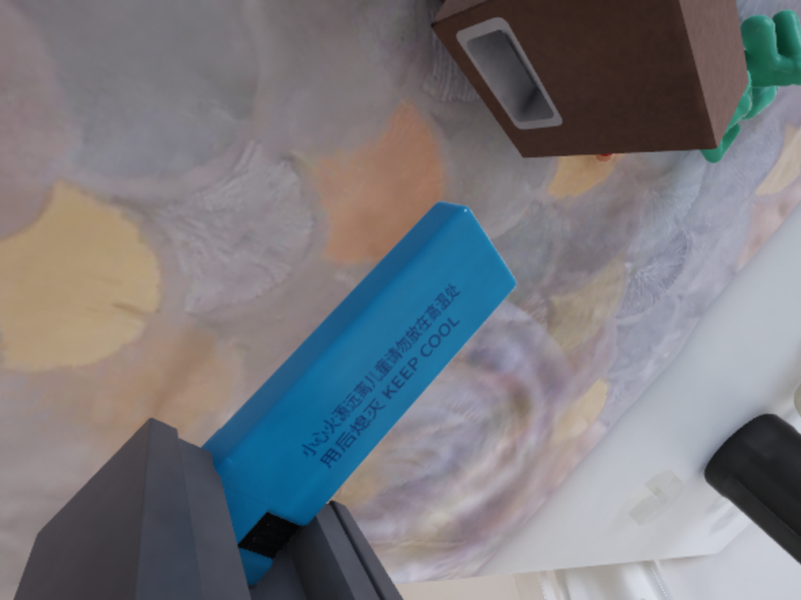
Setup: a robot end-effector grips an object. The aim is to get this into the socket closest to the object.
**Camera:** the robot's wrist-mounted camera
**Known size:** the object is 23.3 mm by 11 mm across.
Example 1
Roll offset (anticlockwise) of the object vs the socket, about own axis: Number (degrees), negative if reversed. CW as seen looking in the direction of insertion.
3
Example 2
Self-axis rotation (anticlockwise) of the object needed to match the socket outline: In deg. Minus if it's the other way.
-3
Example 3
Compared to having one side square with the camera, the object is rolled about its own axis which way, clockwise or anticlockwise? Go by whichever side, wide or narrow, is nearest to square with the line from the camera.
clockwise
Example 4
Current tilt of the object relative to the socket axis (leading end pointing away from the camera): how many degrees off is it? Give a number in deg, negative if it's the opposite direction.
0
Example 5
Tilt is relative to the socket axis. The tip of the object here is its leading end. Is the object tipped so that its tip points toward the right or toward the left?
Its tip points toward the right.
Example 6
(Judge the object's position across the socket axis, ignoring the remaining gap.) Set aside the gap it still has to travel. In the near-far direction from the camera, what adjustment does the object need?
Move it farther from the camera.
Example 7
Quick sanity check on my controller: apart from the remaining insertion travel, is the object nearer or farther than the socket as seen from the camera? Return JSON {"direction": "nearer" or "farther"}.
{"direction": "nearer"}
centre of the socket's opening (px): (511, 81)
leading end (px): (481, 241)
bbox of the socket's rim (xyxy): [463, 27, 556, 122]
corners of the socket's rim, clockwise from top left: (463, 41), (504, 27), (556, 117), (517, 122)
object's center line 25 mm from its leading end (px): (400, 330)
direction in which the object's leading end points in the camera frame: [0.66, -0.73, 0.16]
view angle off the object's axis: 70°
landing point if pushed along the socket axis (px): (562, 93)
